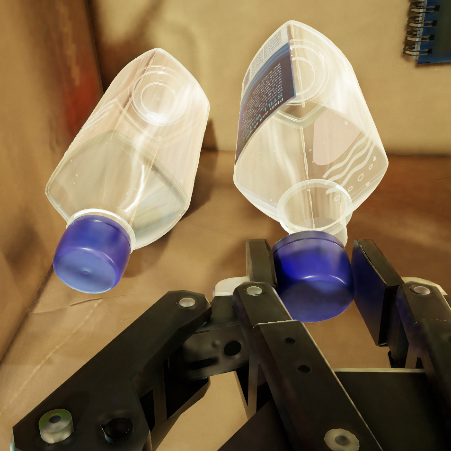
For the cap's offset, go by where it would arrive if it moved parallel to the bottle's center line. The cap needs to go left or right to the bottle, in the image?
Right
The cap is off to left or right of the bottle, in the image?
Left
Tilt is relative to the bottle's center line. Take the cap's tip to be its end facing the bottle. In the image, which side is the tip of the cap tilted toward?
Left
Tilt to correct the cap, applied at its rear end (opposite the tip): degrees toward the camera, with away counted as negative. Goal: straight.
7°
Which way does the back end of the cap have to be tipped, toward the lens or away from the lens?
Toward the lens
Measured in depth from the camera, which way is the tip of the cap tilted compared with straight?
Toward the camera
